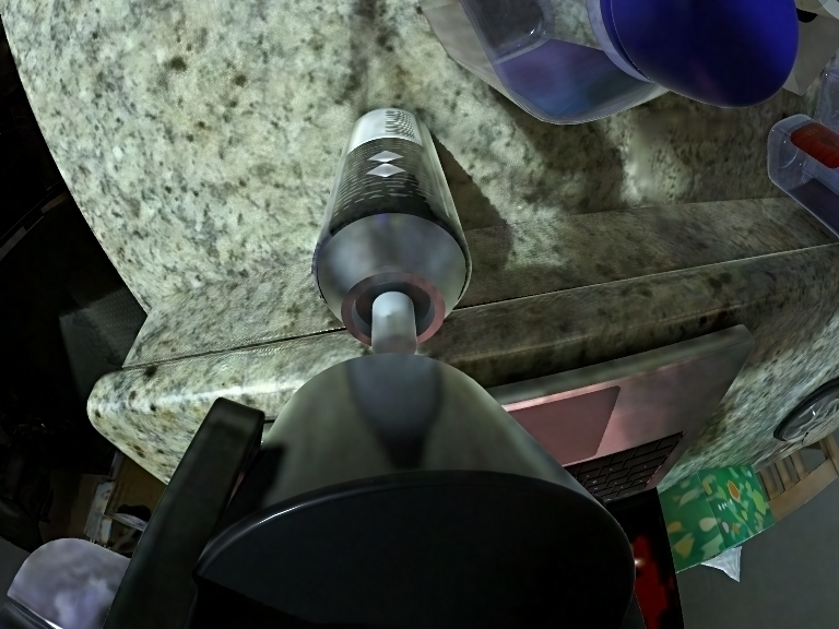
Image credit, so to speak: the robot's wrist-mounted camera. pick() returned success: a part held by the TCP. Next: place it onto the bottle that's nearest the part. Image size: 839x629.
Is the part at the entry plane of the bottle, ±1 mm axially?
no
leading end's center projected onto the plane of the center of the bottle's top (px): (387, 350)
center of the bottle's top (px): (394, 350)
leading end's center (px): (391, 474)
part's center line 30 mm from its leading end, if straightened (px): (399, 619)
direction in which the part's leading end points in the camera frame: [-0.13, -0.10, 0.99]
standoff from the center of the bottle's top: 35 mm
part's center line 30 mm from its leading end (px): (407, 572)

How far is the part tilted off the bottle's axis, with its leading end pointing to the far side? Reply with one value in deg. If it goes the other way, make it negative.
37

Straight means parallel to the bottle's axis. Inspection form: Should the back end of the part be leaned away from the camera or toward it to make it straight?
The back end should be leaned 37° away from the camera.
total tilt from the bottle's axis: 37°
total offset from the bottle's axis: 2 mm
